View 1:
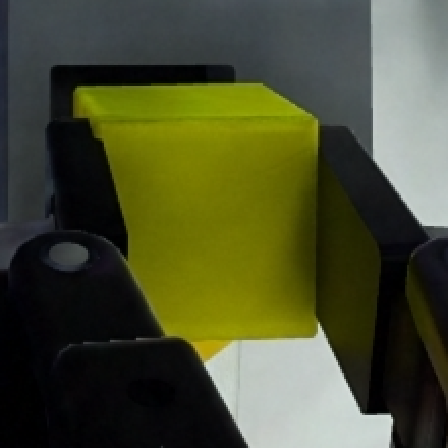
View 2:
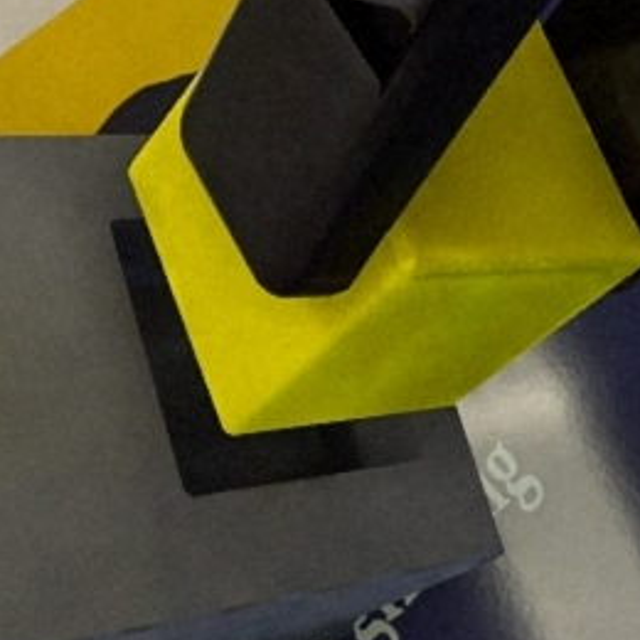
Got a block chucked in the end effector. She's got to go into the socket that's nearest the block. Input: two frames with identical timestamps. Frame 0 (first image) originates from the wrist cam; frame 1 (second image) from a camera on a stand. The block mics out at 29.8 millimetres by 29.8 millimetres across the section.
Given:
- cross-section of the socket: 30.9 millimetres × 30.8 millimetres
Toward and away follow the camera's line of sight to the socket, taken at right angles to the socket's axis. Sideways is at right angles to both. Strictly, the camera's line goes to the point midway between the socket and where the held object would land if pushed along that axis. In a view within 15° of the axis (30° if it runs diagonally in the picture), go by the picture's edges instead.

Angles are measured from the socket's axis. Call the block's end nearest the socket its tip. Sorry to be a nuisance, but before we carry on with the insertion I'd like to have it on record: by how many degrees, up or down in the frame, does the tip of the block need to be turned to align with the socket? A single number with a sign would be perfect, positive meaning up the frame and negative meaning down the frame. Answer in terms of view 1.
-5.4°
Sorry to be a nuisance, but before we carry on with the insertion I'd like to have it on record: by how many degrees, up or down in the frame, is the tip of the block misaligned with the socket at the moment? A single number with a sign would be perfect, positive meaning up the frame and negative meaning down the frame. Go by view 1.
+5.4°
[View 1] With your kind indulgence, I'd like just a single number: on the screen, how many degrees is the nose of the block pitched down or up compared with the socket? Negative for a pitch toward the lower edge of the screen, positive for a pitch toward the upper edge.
+5.4°
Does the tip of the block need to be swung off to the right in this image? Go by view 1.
No.
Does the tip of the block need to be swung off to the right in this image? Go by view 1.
No.
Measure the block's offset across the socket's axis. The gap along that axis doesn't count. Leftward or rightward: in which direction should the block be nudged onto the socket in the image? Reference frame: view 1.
Leftward
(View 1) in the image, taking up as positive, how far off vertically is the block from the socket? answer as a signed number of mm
-1.9 mm
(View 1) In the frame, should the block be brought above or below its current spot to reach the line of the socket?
Above
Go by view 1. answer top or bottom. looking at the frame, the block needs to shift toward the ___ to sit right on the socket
top
